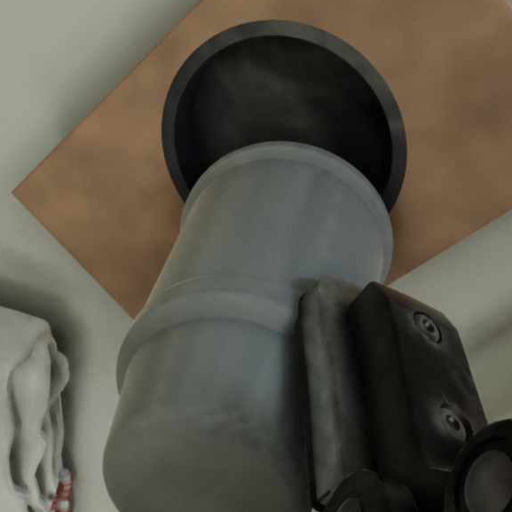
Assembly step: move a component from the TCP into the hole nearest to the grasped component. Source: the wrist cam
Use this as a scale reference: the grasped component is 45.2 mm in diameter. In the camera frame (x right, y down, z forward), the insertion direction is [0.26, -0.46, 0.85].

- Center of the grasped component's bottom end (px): [286, 238]
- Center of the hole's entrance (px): [279, 150]
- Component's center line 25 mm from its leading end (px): [266, 303]
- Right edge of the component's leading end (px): [393, 245]
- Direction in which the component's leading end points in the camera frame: [0.15, -0.51, 0.85]
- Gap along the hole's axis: 9 mm
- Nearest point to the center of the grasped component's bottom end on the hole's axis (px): [267, 165]
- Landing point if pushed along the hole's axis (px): [296, 221]
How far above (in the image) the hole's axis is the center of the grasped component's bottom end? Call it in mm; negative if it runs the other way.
-16
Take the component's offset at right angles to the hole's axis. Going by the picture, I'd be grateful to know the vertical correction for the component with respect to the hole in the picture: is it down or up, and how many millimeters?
Up, 16 mm
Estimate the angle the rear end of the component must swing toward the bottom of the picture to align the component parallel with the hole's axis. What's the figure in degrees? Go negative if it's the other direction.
-2
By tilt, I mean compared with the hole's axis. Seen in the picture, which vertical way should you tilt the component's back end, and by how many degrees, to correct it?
Up, 2°
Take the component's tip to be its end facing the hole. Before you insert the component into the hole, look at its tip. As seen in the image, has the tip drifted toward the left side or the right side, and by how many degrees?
The left side, 6 degrees
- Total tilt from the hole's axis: 7 degrees
